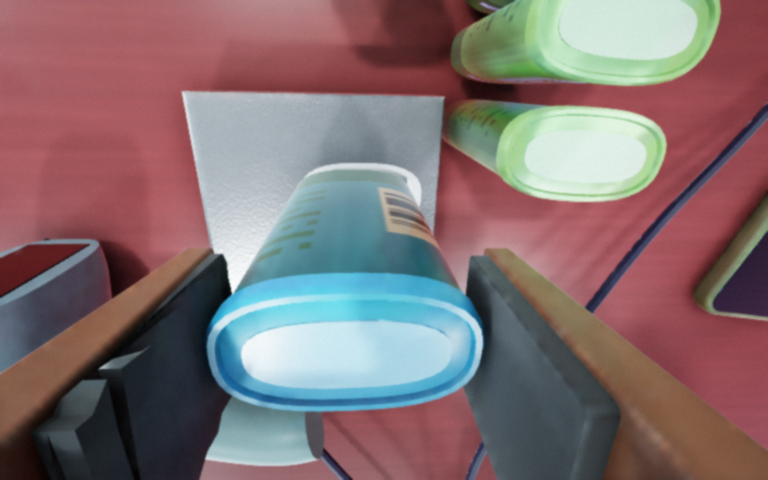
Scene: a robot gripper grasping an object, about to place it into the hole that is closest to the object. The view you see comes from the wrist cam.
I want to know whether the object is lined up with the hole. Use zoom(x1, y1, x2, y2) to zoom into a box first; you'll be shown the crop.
zoom(170, 130, 470, 430)
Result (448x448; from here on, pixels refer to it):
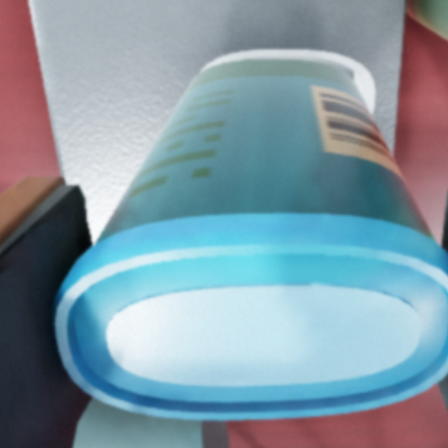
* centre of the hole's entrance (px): (285, 99)
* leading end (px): (274, 105)
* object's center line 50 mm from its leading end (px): (271, 207)
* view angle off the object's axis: 17 degrees
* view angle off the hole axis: 16 degrees
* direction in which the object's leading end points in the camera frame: [-0.07, -0.39, 0.92]
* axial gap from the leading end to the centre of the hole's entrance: 17 mm
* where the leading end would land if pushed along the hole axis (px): (275, 85)
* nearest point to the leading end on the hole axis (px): (286, 120)
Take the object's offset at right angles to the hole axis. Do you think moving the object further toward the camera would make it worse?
Yes
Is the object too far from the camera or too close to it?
Too close to the camera, by 4 mm.
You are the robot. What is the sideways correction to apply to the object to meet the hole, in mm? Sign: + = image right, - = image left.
+3 mm
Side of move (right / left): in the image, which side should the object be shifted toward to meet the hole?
Right
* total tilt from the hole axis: 0 degrees
